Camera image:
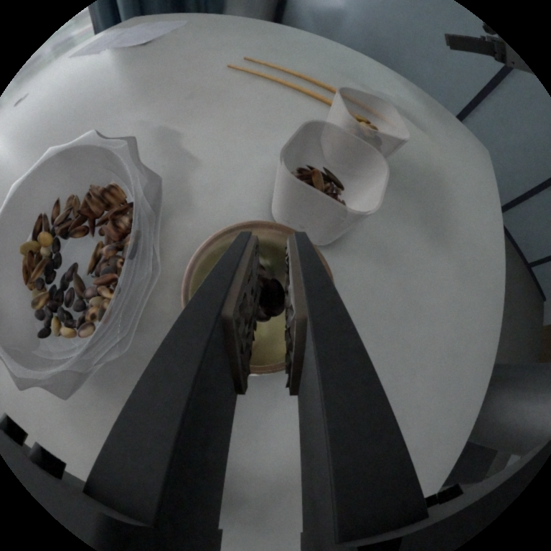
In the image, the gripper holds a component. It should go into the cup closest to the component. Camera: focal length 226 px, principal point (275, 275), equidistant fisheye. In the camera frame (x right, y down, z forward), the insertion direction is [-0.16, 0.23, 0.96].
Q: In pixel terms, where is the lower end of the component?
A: (273, 297)
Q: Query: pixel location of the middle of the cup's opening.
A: (261, 293)
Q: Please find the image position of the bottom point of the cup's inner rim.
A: (260, 368)
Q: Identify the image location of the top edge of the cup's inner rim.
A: (262, 224)
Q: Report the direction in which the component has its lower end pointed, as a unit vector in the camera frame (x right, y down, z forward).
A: [-0.05, 0.07, 1.00]
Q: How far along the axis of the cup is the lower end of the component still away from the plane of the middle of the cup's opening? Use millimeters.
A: Unclear from nearly end-on: probably 2 to 13 mm. A look from the side would settle it.
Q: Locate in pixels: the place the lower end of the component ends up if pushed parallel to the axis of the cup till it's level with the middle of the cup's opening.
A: (271, 298)
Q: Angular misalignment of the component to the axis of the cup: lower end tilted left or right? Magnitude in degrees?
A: Hard to tell from this view: probably between 20° left and 16° right. A closer look or another angle would help.
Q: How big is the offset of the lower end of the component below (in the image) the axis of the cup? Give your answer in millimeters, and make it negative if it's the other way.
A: +2.2
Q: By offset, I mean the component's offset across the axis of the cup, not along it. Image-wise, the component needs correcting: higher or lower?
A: Higher
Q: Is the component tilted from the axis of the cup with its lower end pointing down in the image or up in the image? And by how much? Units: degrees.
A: Can't tell exactly from this view: probably between 40° up and 5° up. A closer look or another angle would help.
